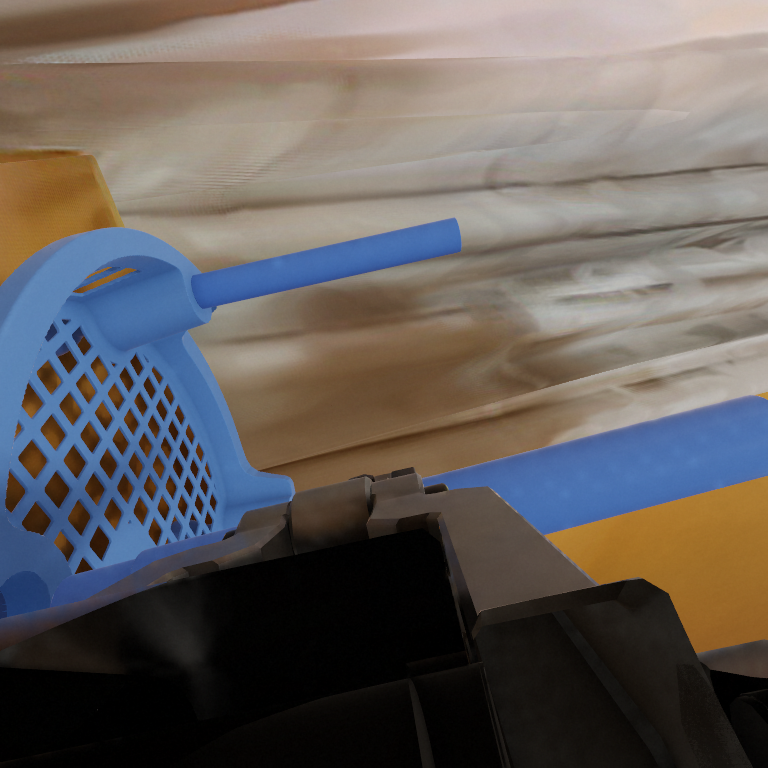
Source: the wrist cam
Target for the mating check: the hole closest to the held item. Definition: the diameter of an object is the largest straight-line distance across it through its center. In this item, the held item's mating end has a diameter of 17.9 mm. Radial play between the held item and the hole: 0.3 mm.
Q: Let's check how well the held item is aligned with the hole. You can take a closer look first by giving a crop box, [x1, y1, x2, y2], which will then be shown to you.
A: [0, 540, 170, 710]
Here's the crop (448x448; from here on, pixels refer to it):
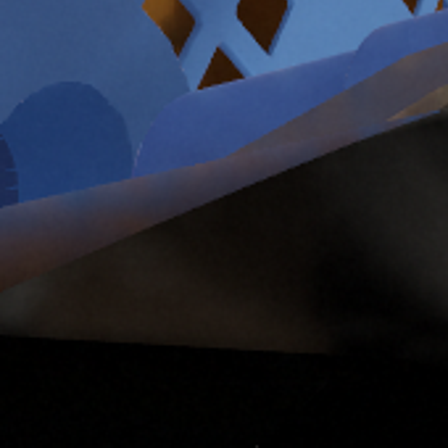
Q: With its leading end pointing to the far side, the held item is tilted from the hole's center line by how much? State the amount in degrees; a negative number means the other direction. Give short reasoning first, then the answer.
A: If it were straight, the held item would be seen about 55° from end-on
It's seen about 57° from end-on
Its back end leans 57 - 55 = 2° to the far side, so its leading end points to the near side
Answer: -2
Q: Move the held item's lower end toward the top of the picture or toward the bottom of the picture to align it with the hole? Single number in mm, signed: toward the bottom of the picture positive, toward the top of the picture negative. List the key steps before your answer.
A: Leading end at [187, 193], hole at [61, 185]
Gap along the axis ≈ 12.2 mm
Pushed straight in, it lands at [61, 221]
Its miss has a component of 35.8 px toward the bottom of the picture
Scale that way ≈ 11.37 px/mm
Offset = 35.8 / 11.37 = 3.1 mm
Answer: -3.1
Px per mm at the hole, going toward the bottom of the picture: 11.3
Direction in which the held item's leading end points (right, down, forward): [-0.97, 0.24, -0.05]
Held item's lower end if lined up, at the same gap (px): [185, 158]
